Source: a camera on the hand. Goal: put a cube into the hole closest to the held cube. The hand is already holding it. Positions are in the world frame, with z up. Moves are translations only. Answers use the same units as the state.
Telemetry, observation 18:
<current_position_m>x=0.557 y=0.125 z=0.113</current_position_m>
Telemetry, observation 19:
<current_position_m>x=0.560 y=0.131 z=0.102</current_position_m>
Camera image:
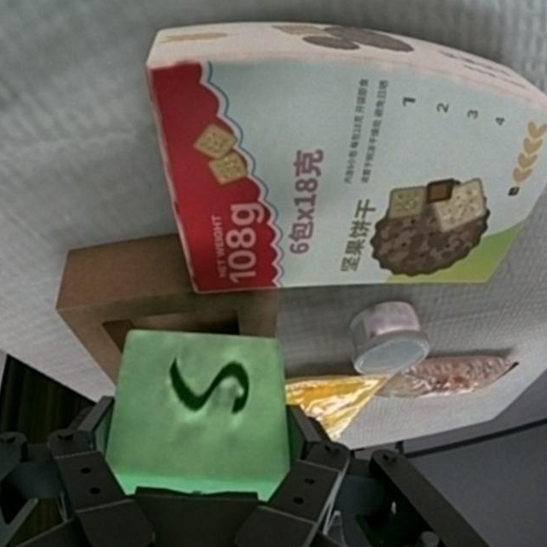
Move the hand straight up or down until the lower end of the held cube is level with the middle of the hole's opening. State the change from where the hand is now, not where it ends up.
x=0.000 y=0.000 z=-0.025
